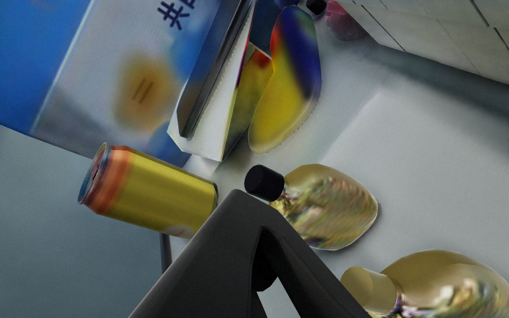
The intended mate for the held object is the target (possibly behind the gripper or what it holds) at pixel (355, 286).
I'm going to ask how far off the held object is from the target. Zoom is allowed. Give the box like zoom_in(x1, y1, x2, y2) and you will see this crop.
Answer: zoom_in(200, 98, 420, 318)
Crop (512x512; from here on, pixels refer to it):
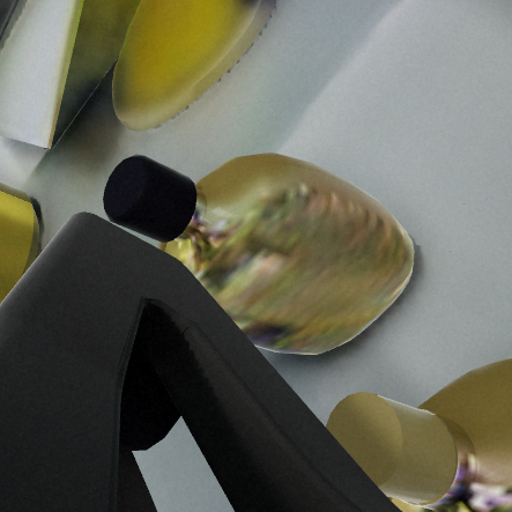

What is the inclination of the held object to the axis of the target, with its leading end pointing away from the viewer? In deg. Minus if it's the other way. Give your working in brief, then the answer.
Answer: If it were straight, the held object would be seen about 51° from end-on
It's seen about 59° from end-on
Its back end leans 59 - 51 = 8° away from the viewer, so its leading end points toward the viewer
So: -8

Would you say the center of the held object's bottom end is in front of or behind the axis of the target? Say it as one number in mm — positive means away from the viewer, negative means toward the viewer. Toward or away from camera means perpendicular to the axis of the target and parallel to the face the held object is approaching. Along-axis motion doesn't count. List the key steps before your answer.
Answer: Leading end at [157, 380], target at [361, 439]
Gap along the axis ≈ 30.2 mm
Pushed straight on, it lands at [336, 432]
Its miss has a component of 26.6 px away from the viewer
Scale that way ≈ 6.7 px/mm
Offset = 26.6 / 6.7 = 4.0 mm
So: 4.0

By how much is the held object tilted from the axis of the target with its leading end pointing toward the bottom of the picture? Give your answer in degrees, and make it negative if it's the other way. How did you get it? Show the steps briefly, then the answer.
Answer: Leading end at [157, 380]
10 mm back along its center line: [80, 347]
If it were straight, that would be at [83, 359]
The difference has a component of 10.5 px toward the top of the picture
At about 10.17 px/mm, that's 10.5 / 10.17 = 1.0 mm
Its back end leans asin(1.0 / 10) = 6° that way, so its leading end points toward the bottom of the picture
So: 6
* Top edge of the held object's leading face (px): [181, 313]
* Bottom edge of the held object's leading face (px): [133, 451]
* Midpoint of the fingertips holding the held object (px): [80, 296]
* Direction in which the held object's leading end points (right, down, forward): [0.81, 0.46, 0.37]
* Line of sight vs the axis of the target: 37°
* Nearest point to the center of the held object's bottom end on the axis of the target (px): [181, 387]
